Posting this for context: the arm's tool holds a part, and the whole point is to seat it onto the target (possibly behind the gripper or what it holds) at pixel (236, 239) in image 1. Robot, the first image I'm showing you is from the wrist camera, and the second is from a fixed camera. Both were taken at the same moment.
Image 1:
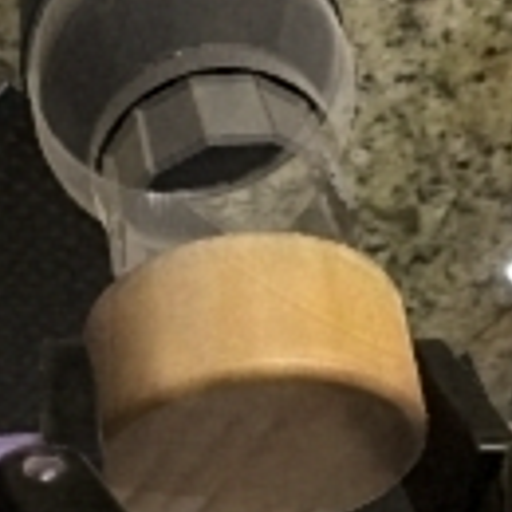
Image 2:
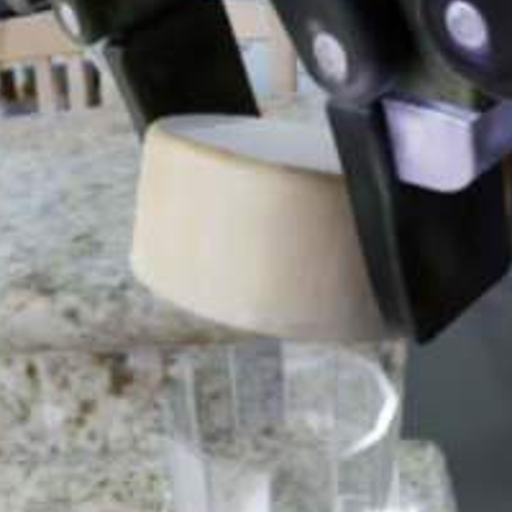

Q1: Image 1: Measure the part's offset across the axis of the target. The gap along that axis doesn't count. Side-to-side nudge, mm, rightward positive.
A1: 3 mm

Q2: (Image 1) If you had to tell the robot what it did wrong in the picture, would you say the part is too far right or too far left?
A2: I'd say it's too far left.

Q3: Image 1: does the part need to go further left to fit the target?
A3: no

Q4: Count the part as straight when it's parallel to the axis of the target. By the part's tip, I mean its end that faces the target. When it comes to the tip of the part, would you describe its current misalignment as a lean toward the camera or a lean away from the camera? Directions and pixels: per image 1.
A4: Toward

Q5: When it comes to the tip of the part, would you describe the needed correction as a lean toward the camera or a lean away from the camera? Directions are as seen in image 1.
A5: Away

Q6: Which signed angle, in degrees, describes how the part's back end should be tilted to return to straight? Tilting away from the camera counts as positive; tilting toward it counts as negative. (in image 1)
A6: -12.8°

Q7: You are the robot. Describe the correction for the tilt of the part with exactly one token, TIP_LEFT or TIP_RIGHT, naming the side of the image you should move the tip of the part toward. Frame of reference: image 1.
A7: TIP_LEFT

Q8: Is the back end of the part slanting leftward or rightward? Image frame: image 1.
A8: It slants leftward.
